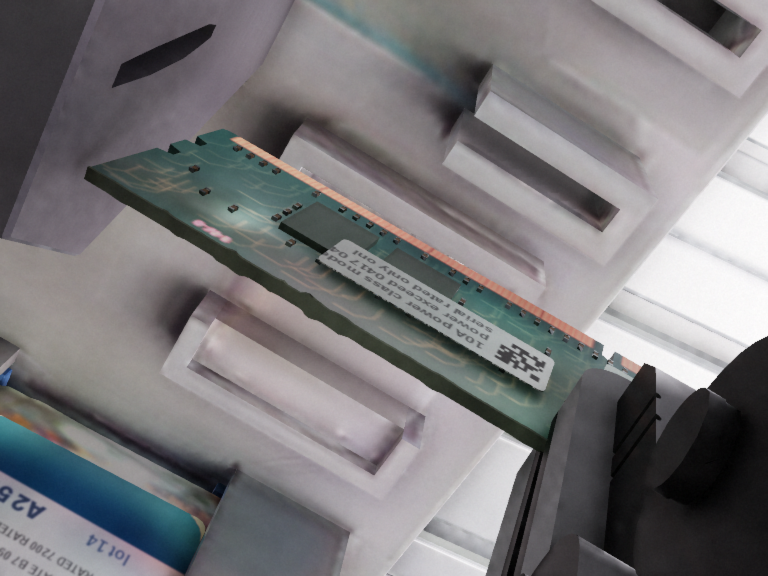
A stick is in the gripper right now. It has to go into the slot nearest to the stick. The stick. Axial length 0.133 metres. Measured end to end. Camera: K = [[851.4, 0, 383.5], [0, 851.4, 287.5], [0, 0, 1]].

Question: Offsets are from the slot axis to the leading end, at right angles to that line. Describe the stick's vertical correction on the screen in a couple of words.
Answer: Move it up
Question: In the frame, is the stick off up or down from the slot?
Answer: down
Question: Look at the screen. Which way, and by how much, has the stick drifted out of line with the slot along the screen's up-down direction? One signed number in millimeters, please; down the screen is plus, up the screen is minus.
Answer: +10.6 mm
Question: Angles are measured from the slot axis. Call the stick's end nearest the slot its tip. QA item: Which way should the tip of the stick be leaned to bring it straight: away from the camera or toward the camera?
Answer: The tip should be leaned 13° toward the camera.
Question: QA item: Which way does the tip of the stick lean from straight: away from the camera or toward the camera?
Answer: The tip leans 13° away from the camera.
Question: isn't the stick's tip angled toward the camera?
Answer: no
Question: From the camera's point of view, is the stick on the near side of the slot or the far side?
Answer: The far side.
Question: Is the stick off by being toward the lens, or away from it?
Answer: Away from the lens, 2.3 mm.
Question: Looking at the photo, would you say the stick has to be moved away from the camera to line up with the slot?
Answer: No
